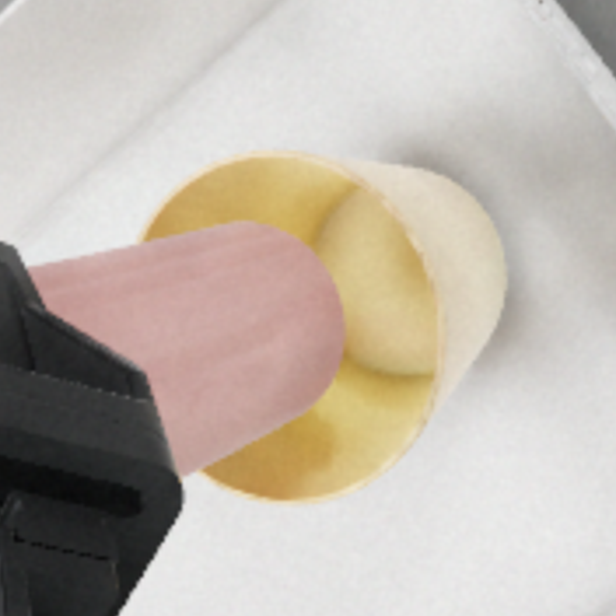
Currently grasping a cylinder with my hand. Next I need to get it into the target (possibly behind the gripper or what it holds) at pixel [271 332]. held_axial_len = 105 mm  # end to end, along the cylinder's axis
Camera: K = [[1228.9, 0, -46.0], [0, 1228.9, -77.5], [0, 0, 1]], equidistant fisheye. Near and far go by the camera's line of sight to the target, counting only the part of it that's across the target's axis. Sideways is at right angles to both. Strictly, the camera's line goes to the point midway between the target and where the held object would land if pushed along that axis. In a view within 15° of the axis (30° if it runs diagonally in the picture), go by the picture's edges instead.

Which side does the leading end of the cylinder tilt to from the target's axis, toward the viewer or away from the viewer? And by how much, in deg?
1° away
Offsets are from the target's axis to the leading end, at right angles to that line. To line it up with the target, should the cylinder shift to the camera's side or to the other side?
the camera's side
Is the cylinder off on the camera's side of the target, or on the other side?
the other side
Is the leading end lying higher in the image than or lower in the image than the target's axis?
Higher
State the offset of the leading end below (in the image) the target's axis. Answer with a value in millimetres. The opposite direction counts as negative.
-3.1
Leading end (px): (249, 325)
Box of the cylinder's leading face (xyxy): [160, 221, 346, 425]
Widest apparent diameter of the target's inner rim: 345 px
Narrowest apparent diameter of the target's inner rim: 307 px
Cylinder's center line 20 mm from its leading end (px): (201, 343)
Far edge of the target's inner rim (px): (135, 382)
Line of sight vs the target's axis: 29°
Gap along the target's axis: 0.5 mm
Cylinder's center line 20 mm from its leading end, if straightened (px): (201, 343)
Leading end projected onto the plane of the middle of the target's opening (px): (250, 324)
